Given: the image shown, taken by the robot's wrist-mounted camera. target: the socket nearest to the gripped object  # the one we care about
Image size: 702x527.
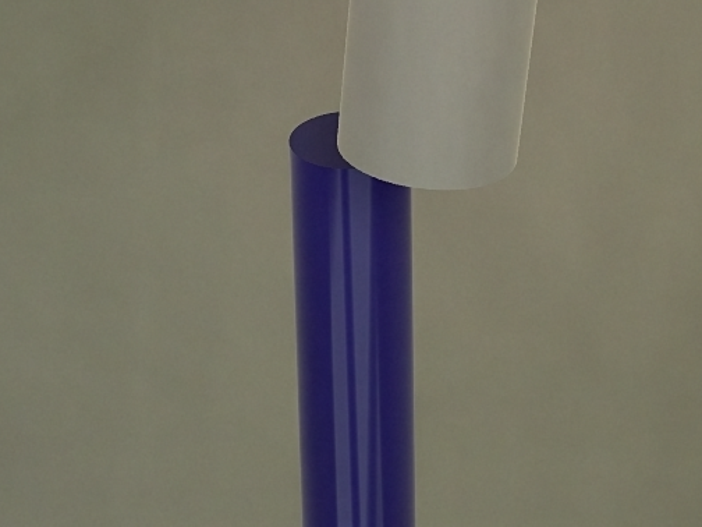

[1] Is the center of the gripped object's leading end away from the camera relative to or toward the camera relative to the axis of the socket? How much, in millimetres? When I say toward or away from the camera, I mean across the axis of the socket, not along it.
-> 6 mm away
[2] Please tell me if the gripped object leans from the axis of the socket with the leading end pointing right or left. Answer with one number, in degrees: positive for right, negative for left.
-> -5.6
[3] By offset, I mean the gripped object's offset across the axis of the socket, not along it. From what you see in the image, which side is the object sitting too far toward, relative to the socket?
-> The left
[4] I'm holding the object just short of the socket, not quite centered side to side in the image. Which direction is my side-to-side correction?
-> Rightward.
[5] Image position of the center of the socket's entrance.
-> x=427, y=149
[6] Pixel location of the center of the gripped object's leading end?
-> x=350, y=139
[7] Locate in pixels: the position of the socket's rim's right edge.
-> x=502, y=156
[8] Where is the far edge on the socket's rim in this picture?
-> x=428, y=119
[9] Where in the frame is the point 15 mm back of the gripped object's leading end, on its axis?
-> x=355, y=391
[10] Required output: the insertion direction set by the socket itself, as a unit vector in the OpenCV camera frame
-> [0.09, -0.94, -0.33]
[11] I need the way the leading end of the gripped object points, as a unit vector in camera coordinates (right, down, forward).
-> [-0.01, -0.92, -0.39]
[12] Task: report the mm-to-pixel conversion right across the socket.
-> 22.0
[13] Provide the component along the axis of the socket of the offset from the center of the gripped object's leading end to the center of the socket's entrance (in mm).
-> 2
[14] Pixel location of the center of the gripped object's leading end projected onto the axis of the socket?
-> x=422, y=197
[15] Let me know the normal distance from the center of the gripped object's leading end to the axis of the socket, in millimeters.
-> 7
